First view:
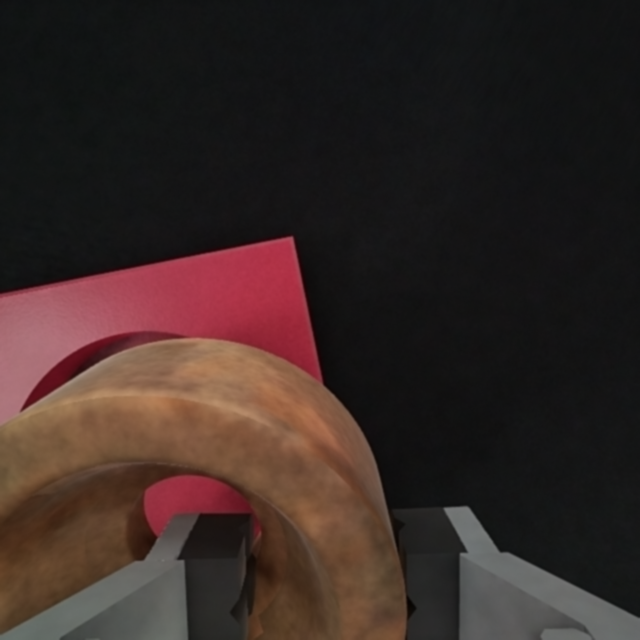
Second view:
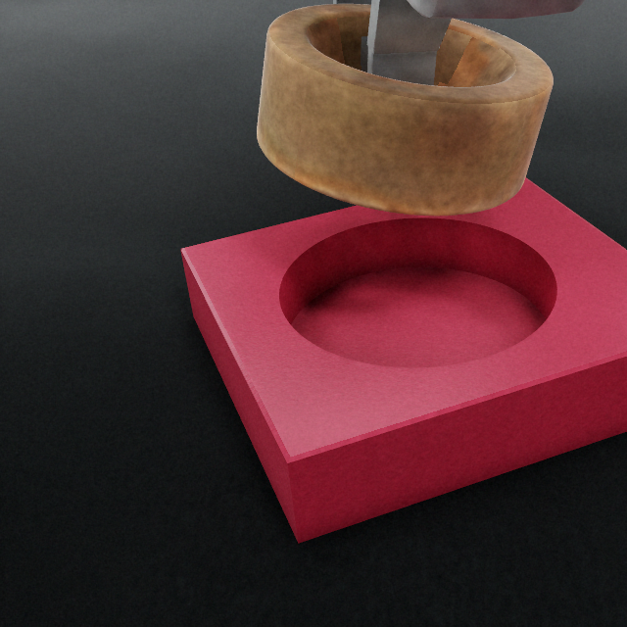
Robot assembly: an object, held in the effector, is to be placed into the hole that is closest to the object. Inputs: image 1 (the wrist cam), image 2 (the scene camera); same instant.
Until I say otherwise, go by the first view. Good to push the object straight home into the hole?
No. Swing the object's back end 2.0° to the right and 12.3° toward the top of the picture, pivoting on its leading end. Shift the object 0.023 m to the left and 0.001 m toward the bottom of the picture. Then slide it straight in.
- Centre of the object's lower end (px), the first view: [205, 506]
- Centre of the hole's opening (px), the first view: [147, 468]
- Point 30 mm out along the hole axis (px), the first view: [101, 512]
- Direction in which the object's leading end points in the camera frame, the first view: [0.00, -0.21, 0.98]
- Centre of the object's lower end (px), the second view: [390, 152]
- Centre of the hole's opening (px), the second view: [415, 283]
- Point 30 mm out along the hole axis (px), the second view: [413, 189]
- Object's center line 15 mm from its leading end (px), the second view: [399, 103]
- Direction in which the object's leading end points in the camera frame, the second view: [-0.13, 0.82, 0.56]
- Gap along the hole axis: 0.031 m
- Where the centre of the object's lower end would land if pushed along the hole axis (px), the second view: [393, 245]
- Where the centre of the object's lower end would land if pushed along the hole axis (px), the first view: [228, 463]
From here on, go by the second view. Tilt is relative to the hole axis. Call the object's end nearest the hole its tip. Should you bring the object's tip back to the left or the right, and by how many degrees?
The right, 12.5°
